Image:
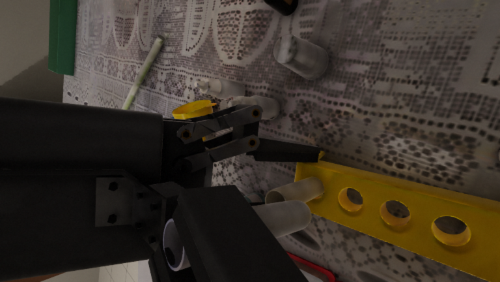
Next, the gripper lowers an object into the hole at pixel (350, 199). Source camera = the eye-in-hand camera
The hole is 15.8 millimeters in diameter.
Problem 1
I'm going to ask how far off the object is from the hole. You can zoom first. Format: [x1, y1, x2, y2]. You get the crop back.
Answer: [220, 112, 390, 282]
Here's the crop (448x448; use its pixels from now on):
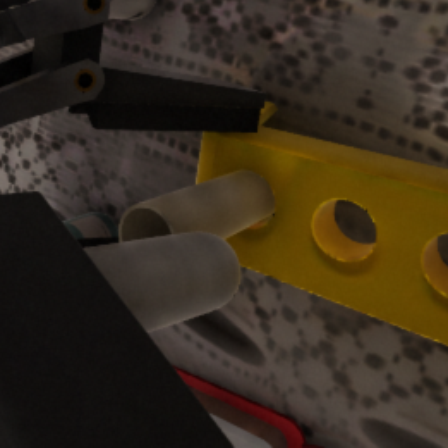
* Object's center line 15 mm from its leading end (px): (172, 277)
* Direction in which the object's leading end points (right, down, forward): [0.74, 0.07, 0.67]
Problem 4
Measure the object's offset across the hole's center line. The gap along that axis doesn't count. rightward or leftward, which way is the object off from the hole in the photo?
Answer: leftward
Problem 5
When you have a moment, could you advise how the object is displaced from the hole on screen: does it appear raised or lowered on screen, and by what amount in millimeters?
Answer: Raised, 1.8 mm
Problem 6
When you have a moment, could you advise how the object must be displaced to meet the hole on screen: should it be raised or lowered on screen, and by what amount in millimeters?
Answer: Lowered, 1.8 mm
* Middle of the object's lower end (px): (217, 266)
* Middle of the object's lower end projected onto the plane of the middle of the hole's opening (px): (304, 216)
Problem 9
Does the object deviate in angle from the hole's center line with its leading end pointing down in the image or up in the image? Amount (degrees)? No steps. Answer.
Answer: 5 degrees down
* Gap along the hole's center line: 51.9 mm
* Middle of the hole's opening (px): (343, 230)
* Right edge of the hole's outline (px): (376, 235)
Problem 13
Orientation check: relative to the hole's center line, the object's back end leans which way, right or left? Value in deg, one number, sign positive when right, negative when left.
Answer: -8
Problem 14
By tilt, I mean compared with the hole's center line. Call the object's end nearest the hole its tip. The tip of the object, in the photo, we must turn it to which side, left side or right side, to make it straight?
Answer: left
